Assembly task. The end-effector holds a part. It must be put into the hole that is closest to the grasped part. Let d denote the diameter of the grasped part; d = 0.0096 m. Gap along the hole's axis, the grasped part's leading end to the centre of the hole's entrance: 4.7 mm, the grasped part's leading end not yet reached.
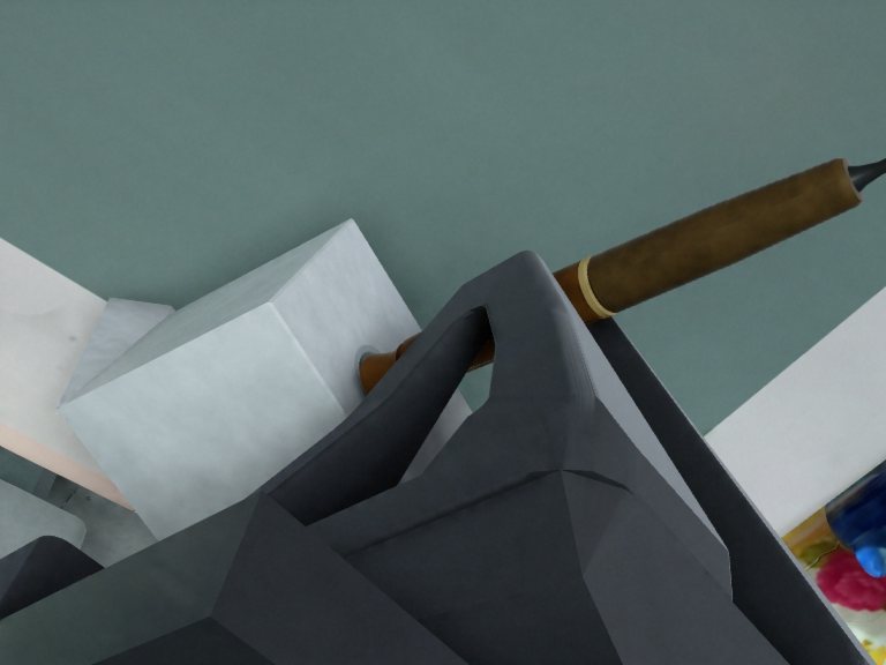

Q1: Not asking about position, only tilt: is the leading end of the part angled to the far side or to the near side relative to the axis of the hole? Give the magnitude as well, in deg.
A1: 12° to the far side

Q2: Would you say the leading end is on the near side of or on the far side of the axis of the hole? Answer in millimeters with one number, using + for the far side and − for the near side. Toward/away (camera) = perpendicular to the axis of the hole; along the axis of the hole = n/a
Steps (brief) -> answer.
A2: Leading end at (377, 380), hole at (377, 379)
Gap along the axis ≈ 4.7 mm
Pushed straight in, it lands at (357, 388)
Its miss has a component of 22.5 px to the near side
Scale that way ≈ 2.75 px/mm
Offset = 22.5 / 2.75 = 8.2 mm
Final answer: -8.2

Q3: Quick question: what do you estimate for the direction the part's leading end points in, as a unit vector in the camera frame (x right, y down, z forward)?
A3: [-0.73, 0.32, 0.60]

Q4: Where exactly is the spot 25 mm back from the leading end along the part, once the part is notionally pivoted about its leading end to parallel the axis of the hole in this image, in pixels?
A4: (496, 329)

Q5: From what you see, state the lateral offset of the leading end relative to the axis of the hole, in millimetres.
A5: 8.2
